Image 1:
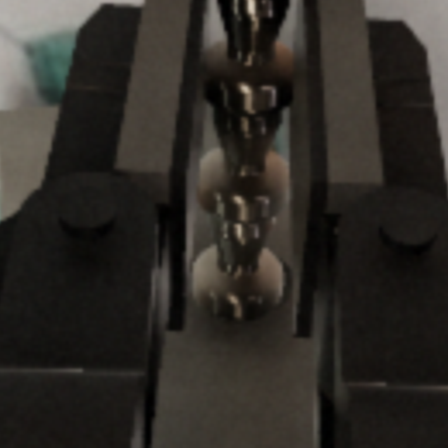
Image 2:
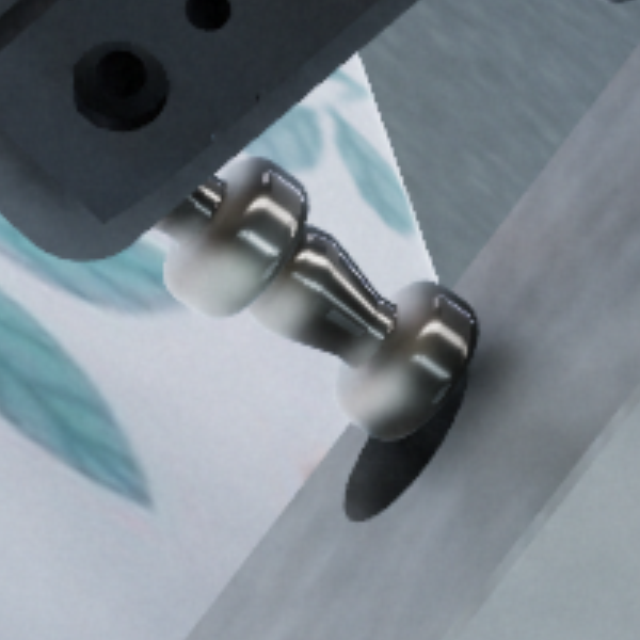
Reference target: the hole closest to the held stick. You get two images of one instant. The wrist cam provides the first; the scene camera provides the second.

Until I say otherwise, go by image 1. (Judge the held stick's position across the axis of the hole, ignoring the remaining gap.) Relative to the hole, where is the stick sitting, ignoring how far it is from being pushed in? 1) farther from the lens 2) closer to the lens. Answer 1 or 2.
2
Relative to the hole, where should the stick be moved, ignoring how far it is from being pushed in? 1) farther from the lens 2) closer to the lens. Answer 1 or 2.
1
